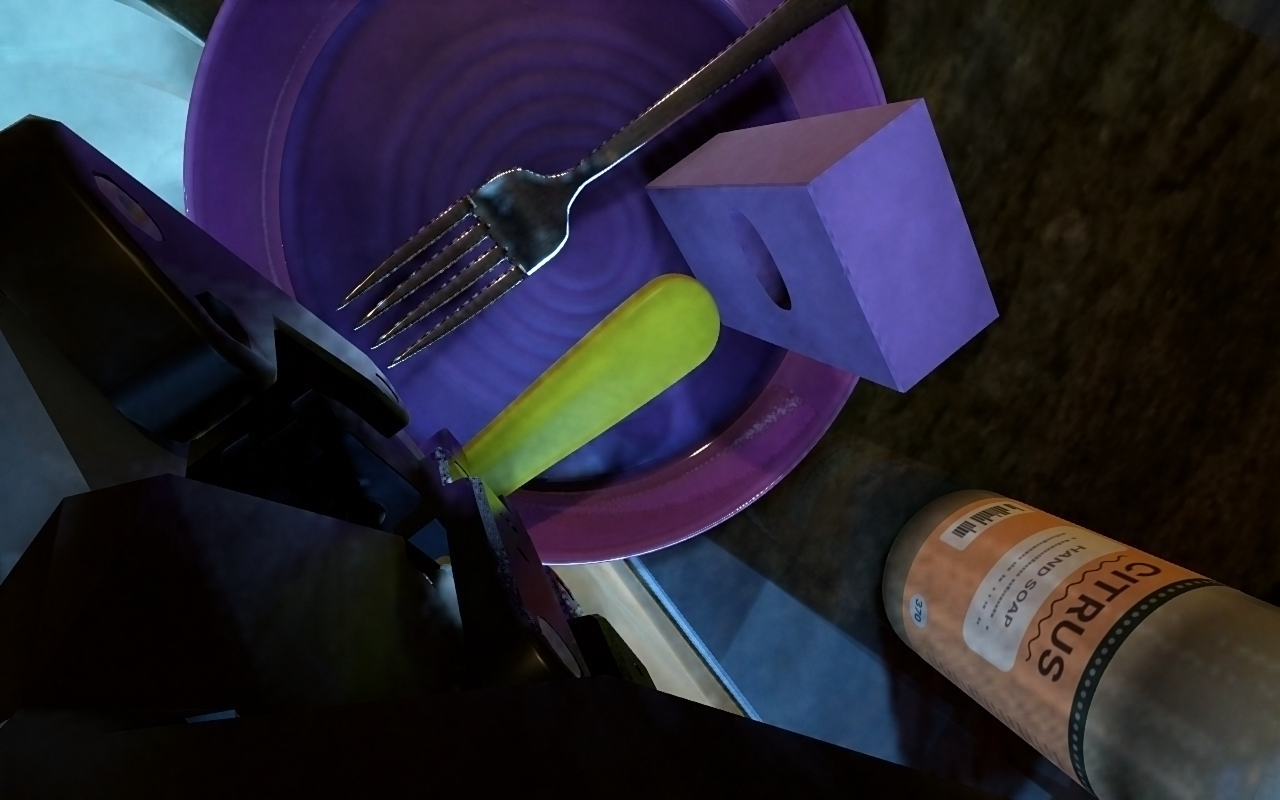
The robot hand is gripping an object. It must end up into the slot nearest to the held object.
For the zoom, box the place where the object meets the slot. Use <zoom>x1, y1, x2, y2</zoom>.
<zoom>360, 20, 800, 460</zoom>
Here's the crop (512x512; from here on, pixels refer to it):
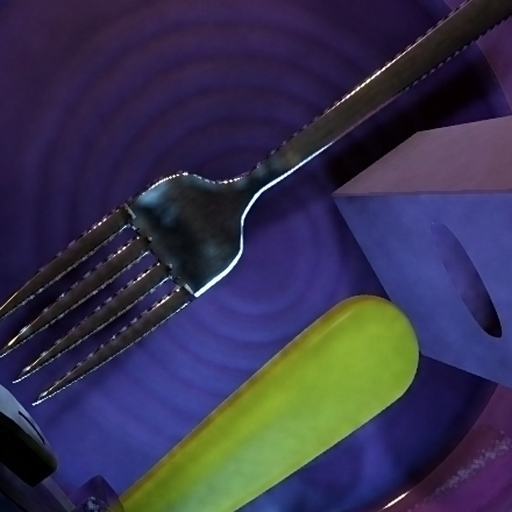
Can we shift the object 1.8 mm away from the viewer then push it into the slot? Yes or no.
No. That move goes the wrong way. Move the object 1.8 mm toward the viewer. Then push it straight in.
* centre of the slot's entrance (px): [466, 281]
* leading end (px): [408, 320]
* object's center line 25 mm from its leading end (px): [309, 397]
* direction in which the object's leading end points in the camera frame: [0.78, -0.61, 0.11]
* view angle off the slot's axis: 68°
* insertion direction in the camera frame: [0.79, -0.60, 0.12]
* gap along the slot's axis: 13.7 mm
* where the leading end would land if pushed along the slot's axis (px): [461, 280]
